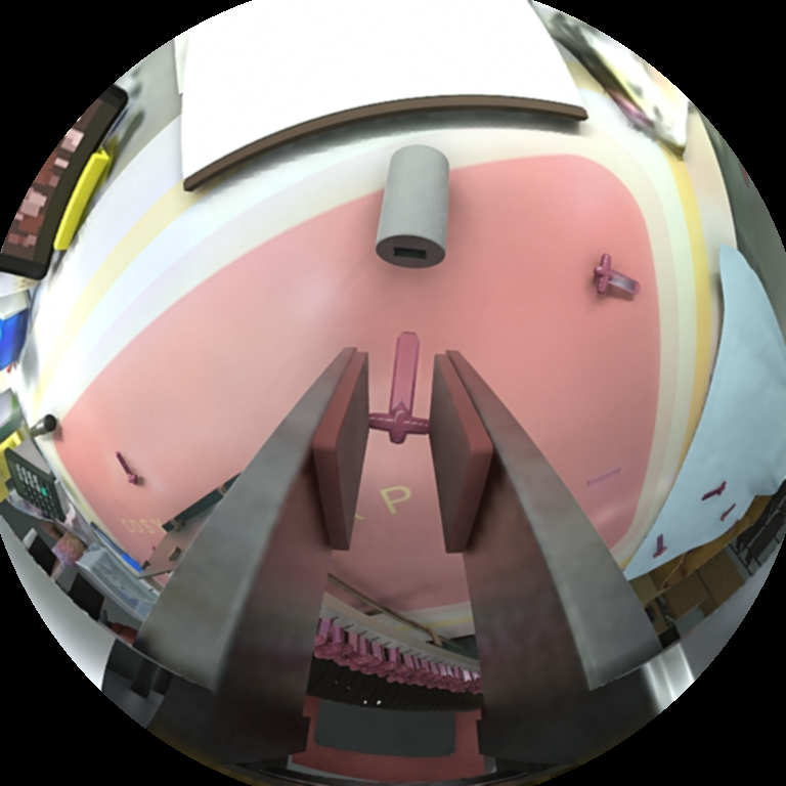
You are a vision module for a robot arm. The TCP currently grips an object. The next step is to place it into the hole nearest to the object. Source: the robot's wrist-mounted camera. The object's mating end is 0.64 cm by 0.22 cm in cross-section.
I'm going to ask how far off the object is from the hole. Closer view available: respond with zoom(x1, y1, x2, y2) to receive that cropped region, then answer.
zoom(270, 160, 560, 450)
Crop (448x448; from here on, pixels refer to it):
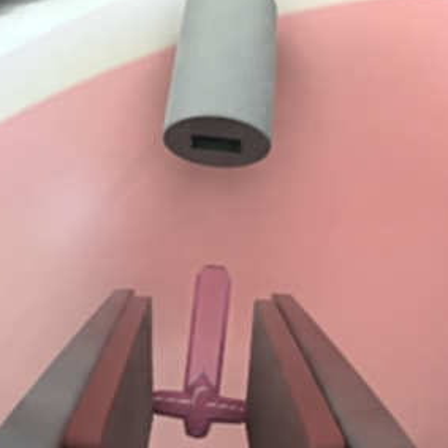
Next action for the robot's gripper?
Move the object 2.1 mm to the left and 4.4 mm toward the viewer. Then push it straight in.
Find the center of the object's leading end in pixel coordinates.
(215, 266)
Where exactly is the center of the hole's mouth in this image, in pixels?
(216, 144)
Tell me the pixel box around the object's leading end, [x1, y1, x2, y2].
[199, 263, 230, 269]
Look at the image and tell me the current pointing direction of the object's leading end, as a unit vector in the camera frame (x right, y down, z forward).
[0.11, -0.99, 0.01]
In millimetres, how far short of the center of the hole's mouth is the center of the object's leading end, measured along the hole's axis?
22.9 mm
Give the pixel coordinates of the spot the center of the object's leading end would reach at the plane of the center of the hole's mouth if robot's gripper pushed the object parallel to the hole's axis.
(226, 155)
